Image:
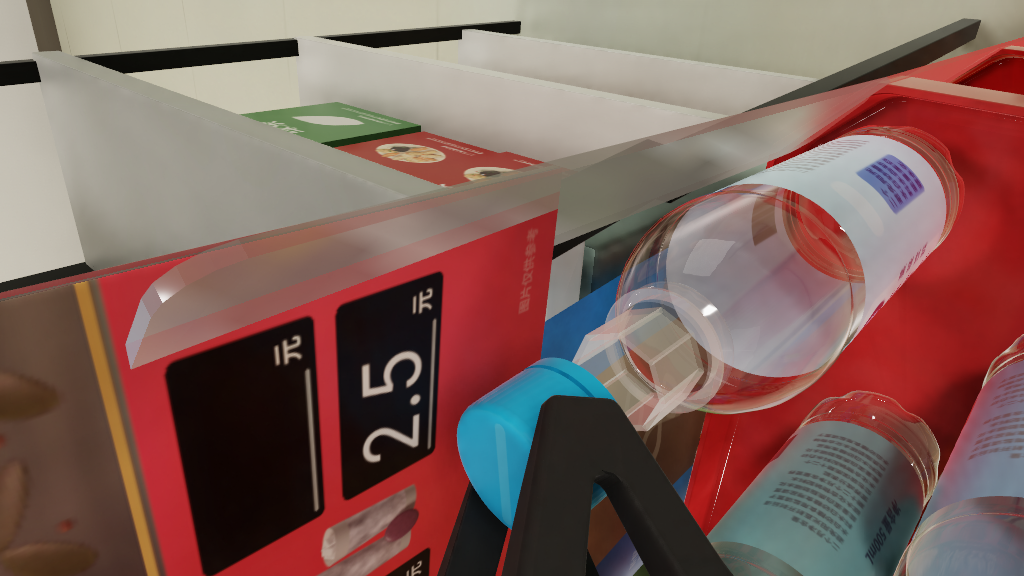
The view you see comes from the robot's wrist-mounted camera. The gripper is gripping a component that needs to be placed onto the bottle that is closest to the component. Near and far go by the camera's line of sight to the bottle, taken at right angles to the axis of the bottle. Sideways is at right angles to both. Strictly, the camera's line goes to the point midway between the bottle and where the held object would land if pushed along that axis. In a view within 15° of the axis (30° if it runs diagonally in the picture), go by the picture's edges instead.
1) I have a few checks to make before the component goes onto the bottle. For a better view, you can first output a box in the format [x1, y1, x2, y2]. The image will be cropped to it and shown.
[470, 260, 750, 540]
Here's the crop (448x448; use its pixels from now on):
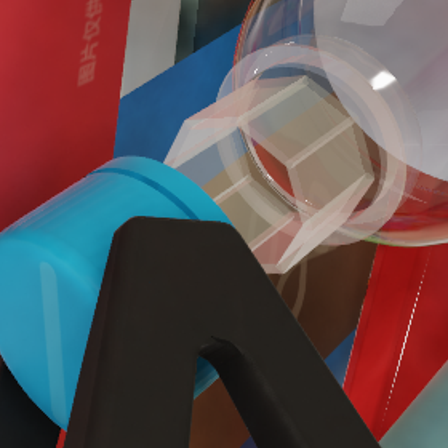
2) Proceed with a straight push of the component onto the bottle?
No. Swing the component's back end 6° towards the camera, pivoting on its leading end. Shift the component 1.9 mm up in the image and 2.4 mm towards the camera. Then guide it straight on.
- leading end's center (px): (167, 261)
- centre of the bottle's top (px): (233, 196)
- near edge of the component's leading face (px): (228, 218)
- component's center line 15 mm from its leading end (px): (86, 321)
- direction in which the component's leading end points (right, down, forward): [0.71, -0.36, 0.61]
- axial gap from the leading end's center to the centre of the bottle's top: 14.5 mm
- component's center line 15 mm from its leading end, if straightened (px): (91, 316)
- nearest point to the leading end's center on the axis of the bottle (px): (169, 241)
